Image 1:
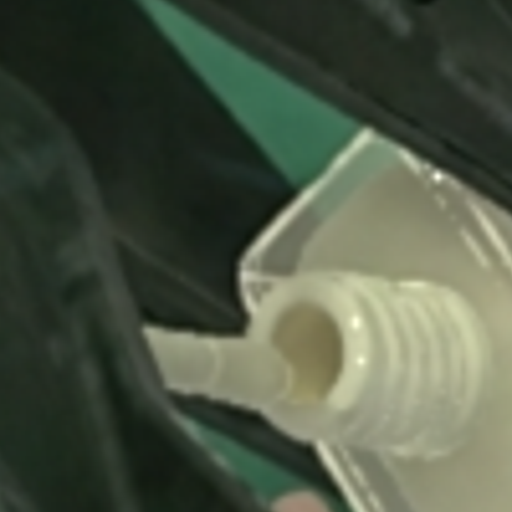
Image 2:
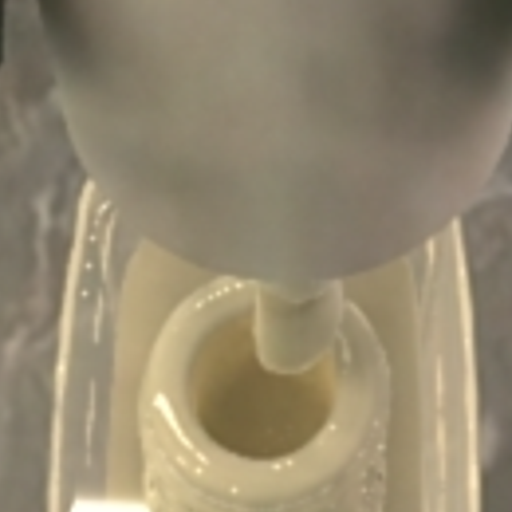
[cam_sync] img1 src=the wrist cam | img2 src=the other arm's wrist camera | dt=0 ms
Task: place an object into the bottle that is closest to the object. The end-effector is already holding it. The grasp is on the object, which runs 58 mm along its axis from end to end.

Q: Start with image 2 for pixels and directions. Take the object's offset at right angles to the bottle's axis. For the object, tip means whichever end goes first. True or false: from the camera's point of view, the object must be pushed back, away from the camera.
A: False
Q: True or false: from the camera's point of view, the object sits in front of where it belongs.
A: False
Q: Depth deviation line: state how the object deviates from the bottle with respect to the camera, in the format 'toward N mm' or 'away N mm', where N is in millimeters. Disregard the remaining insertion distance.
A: away 1 mm
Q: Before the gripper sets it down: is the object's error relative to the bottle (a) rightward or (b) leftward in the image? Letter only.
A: a
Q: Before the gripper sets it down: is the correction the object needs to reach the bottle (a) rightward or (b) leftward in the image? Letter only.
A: b
